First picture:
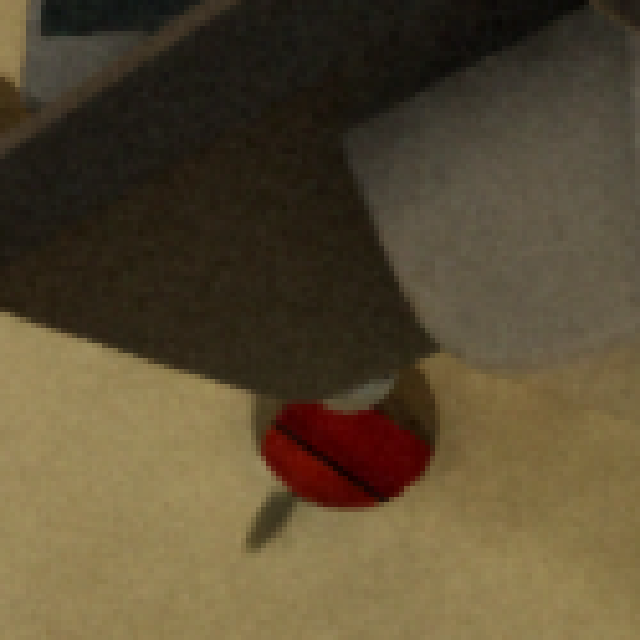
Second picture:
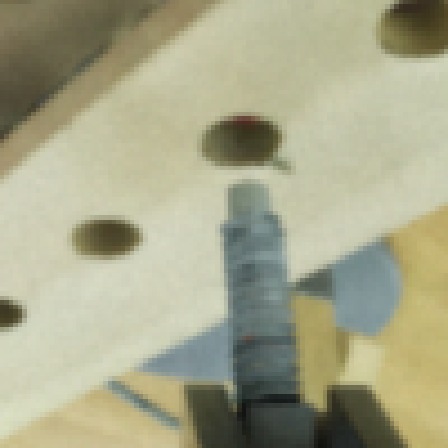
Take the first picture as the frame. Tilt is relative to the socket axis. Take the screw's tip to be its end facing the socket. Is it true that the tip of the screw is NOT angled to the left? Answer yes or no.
yes

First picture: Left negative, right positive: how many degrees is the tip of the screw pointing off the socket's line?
9°

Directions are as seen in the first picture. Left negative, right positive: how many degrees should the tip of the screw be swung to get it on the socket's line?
-9°
